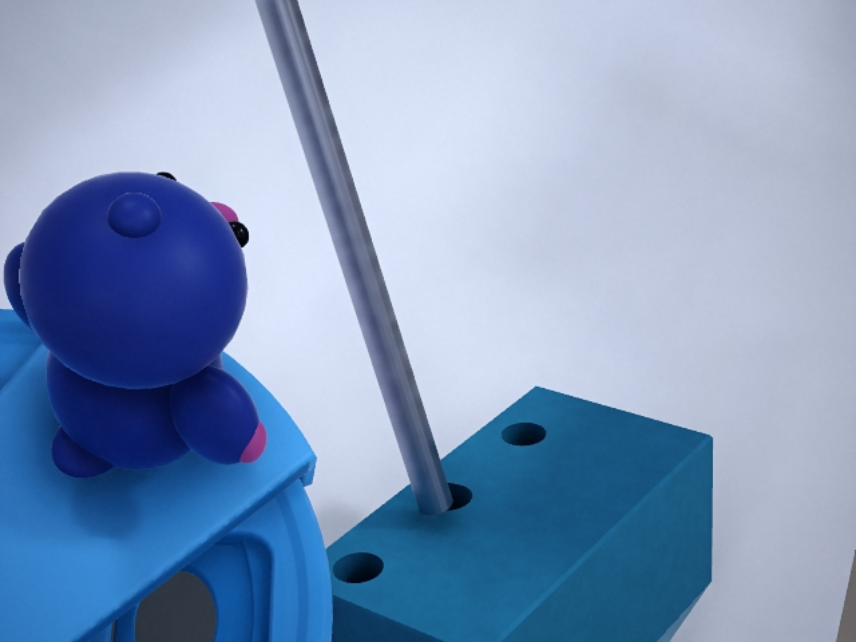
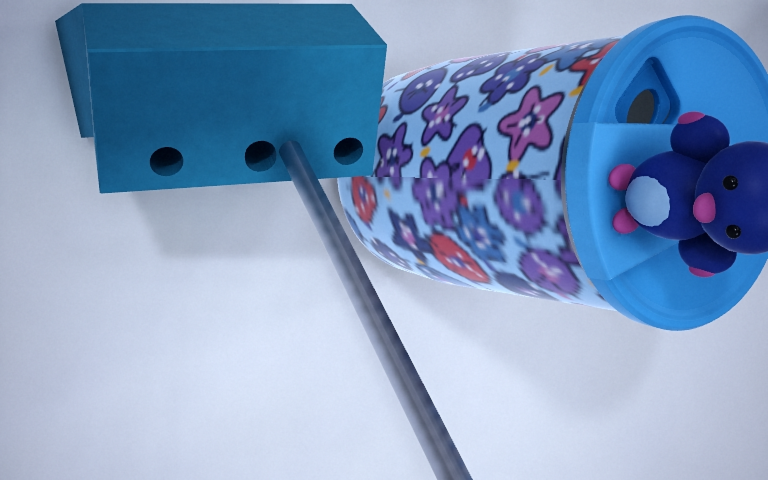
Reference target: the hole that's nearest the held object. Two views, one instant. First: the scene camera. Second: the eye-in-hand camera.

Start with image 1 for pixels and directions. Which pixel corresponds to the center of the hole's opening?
(446, 496)
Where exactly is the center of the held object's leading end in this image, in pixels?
(436, 506)
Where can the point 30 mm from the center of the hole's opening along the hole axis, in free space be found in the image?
(433, 345)
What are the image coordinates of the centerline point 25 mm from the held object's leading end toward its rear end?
(401, 380)
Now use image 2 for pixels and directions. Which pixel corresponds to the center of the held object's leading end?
(289, 149)
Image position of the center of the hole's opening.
(260, 156)
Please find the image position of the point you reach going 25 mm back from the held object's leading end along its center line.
(320, 207)
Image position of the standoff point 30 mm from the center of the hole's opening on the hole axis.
(286, 215)
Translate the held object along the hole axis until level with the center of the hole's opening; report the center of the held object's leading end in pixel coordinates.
(287, 143)
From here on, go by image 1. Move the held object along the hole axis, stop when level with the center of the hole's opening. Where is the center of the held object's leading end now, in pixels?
(437, 521)
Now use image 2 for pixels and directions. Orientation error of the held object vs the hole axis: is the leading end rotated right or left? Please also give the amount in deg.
1 degree left
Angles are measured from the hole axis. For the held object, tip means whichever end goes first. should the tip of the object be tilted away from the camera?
yes
